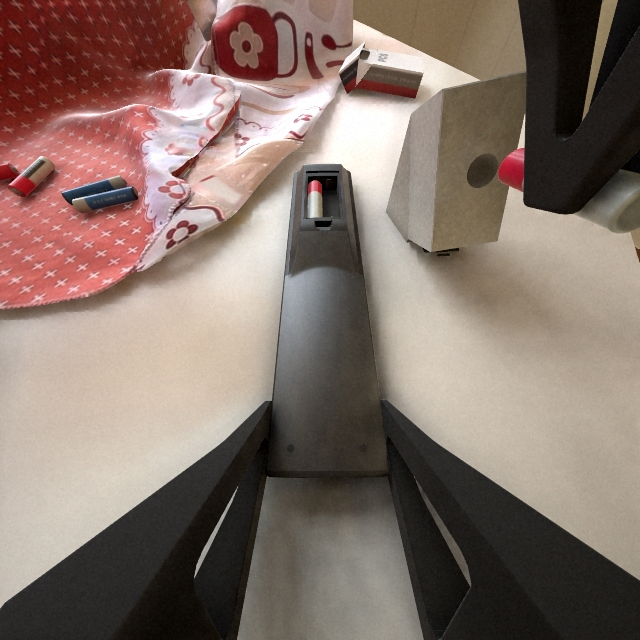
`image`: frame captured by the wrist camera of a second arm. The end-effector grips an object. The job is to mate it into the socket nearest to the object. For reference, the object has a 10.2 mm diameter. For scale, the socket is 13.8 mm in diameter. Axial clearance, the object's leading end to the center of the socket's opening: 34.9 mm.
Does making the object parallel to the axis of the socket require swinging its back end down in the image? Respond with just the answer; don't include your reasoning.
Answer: No

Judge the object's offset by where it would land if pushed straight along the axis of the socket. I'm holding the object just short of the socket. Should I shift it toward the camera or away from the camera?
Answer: I should shift it away from the camera.

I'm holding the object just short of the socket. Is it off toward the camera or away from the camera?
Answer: It's off toward the camera.

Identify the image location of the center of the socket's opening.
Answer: (482, 171)

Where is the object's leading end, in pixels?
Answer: (512, 165)

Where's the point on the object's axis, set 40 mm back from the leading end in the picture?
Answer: (625, 203)

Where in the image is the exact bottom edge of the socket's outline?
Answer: (478, 188)

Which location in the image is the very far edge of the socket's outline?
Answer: (497, 169)

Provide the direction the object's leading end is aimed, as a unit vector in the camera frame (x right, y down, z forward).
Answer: [0.00, -0.69, 0.73]

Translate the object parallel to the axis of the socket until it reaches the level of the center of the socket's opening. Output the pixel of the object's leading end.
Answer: (458, 171)

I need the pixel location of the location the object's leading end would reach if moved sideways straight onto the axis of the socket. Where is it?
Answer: (544, 165)
